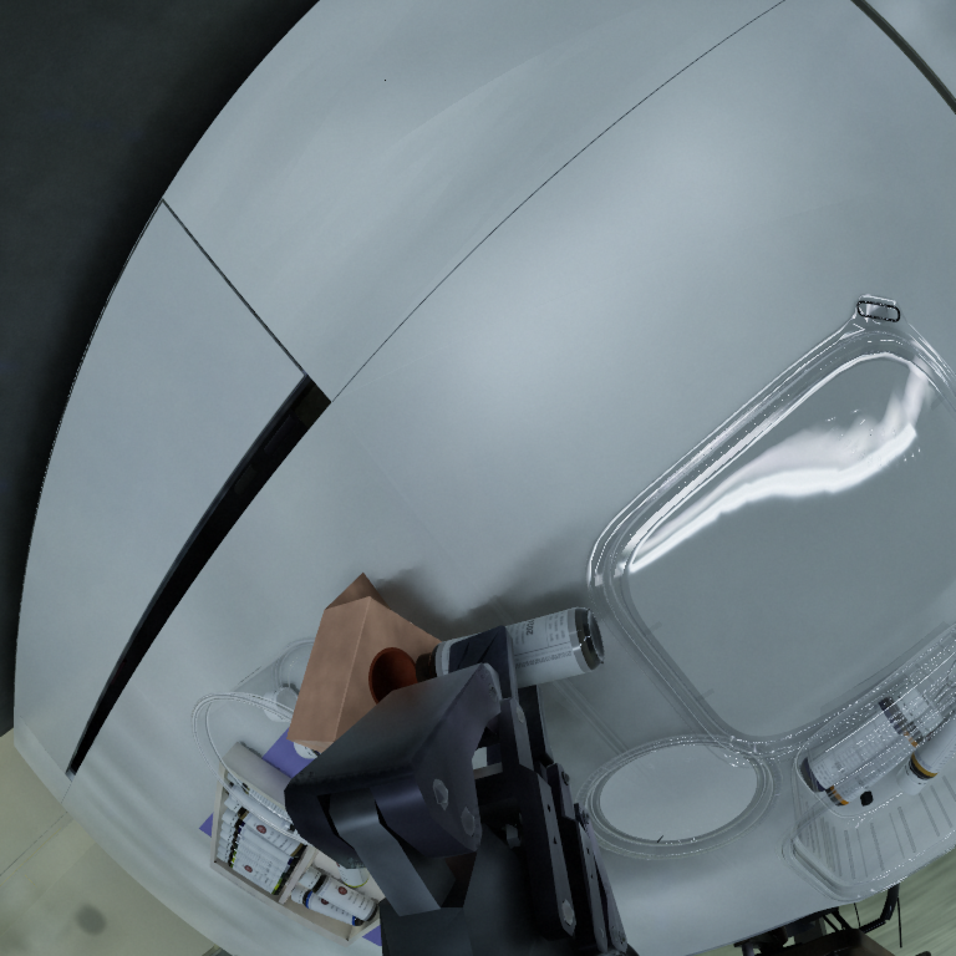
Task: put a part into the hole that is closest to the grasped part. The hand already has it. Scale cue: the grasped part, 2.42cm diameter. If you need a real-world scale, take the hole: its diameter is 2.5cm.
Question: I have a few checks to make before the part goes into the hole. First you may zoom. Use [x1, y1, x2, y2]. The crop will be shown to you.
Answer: [230, 470, 610, 850]
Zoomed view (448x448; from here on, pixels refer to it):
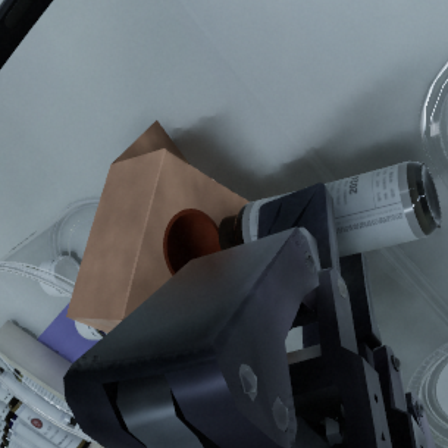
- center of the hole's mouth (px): (195, 249)
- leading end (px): (233, 241)
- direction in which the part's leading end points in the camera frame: [-0.89, 0.34, 0.31]
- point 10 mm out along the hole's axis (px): (216, 246)
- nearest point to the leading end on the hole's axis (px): (205, 248)
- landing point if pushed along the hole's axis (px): (222, 242)
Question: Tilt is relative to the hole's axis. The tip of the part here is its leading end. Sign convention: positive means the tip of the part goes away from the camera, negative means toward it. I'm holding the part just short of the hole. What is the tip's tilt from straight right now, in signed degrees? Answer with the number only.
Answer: -13
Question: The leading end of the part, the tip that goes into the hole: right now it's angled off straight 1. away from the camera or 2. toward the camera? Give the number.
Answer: 2
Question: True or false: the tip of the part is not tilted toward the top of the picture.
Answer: True
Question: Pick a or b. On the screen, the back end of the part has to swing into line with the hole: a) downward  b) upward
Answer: a
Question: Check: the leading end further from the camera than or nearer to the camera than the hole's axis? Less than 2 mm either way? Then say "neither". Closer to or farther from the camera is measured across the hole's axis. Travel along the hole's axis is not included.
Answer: further
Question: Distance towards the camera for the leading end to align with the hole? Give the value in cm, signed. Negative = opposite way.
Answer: 1.34
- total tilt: 13°
